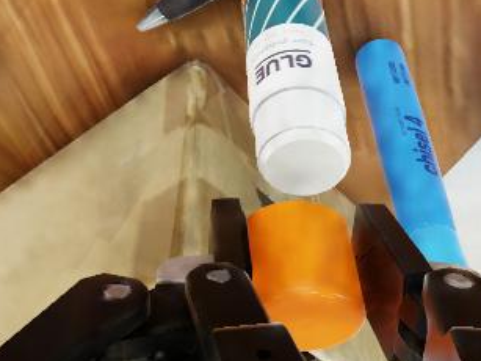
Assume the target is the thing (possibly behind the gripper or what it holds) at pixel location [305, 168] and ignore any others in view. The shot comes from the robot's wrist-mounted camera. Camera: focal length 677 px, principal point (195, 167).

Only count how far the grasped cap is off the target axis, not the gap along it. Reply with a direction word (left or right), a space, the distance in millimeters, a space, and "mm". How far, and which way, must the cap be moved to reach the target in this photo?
right 5.2 mm

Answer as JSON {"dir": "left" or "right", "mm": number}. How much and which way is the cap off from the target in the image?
{"dir": "left", "mm": 5.2}

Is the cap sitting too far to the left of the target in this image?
Yes

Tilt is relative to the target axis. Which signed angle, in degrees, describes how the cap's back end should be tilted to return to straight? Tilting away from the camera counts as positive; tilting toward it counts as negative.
-3°

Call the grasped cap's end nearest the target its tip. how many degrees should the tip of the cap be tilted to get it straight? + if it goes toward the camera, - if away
-3°

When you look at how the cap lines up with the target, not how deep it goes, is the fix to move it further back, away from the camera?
No

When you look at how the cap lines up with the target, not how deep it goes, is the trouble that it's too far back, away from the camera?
Yes

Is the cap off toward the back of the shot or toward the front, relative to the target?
Toward the back
